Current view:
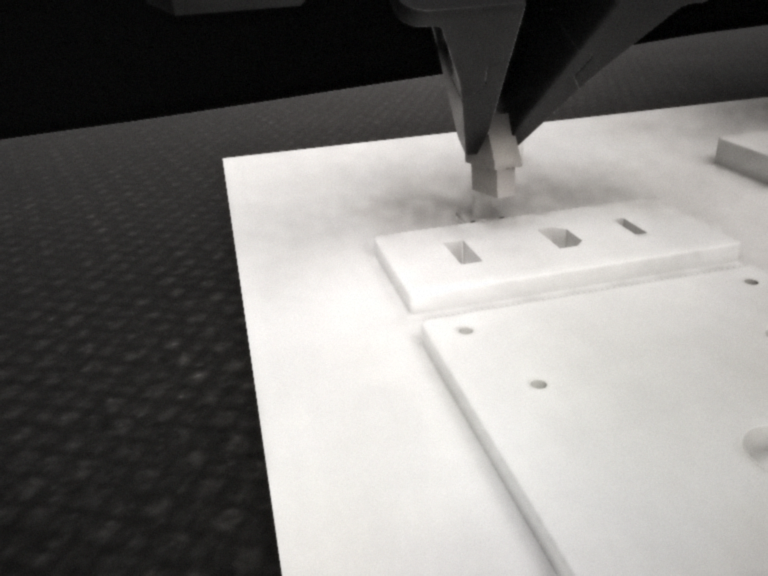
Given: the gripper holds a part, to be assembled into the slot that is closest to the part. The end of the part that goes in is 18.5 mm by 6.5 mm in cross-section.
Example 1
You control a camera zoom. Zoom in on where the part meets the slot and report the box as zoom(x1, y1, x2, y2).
zoom(400, 100, 600, 300)
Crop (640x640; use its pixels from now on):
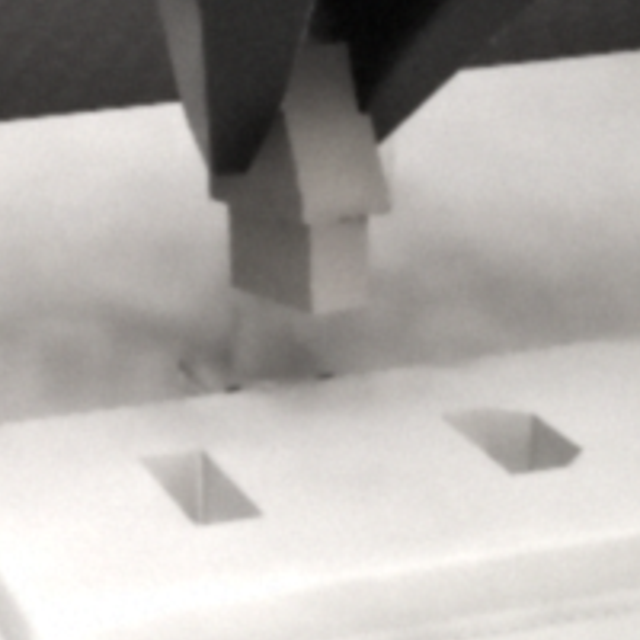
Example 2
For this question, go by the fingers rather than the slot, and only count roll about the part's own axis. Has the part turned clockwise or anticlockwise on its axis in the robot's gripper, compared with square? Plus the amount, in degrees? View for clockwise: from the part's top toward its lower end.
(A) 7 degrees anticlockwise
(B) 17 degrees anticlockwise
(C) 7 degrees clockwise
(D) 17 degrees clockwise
A
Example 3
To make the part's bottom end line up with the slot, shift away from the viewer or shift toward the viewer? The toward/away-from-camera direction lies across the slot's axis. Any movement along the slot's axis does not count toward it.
Toward
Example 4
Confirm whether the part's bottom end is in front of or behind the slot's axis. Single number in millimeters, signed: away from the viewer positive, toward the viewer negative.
4.3
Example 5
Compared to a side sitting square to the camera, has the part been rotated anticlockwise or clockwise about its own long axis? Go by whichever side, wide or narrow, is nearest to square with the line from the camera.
Anticlockwise
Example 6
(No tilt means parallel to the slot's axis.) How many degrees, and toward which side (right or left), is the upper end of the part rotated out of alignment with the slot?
3° to the left
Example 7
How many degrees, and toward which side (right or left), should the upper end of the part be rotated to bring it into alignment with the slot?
3° to the right
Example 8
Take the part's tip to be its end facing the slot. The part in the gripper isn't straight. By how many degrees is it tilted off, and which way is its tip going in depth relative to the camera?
7°, tip toward the camera
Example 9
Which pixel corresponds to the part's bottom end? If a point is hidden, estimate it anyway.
(298, 295)
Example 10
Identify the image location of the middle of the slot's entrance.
(198, 484)
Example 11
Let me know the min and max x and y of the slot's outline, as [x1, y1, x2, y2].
[136, 446, 265, 525]
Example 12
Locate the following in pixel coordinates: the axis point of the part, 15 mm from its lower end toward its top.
(293, 151)
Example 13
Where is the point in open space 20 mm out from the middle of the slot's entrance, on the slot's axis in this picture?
(199, 307)
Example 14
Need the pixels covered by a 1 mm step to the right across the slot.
9.4
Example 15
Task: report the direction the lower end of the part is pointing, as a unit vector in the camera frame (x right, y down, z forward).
[0.09, 0.94, 0.33]
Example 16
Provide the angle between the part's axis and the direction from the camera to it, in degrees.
78
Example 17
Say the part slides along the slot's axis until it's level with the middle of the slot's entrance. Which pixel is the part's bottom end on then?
(294, 468)
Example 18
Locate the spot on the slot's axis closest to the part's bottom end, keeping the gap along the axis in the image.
(199, 310)
